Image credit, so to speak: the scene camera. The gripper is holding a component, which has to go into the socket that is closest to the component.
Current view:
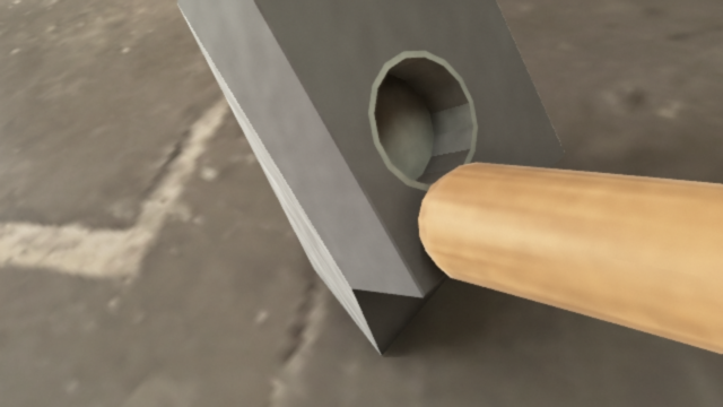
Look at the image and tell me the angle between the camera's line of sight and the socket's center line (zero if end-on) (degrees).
42°

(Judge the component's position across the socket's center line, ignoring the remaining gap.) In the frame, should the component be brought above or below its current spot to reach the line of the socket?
Above

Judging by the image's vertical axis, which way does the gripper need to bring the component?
Up

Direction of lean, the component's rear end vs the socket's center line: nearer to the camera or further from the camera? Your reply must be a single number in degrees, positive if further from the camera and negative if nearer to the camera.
1

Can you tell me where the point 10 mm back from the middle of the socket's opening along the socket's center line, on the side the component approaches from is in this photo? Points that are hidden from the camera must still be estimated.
[454, 112]

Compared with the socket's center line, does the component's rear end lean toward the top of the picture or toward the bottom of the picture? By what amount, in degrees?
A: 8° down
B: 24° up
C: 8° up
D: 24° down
A

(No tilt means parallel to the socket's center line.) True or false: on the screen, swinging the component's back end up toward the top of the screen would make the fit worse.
False

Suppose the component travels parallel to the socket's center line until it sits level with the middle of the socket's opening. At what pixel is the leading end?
[439, 219]

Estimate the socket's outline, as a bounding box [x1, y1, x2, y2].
[375, 57, 472, 183]

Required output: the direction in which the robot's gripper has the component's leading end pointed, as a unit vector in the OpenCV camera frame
[-0.59, -0.08, 0.80]

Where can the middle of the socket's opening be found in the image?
[426, 120]

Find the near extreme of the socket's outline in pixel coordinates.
[374, 125]

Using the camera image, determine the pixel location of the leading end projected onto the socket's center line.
[438, 117]

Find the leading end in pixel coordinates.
[451, 219]

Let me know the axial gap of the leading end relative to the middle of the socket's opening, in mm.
4 mm
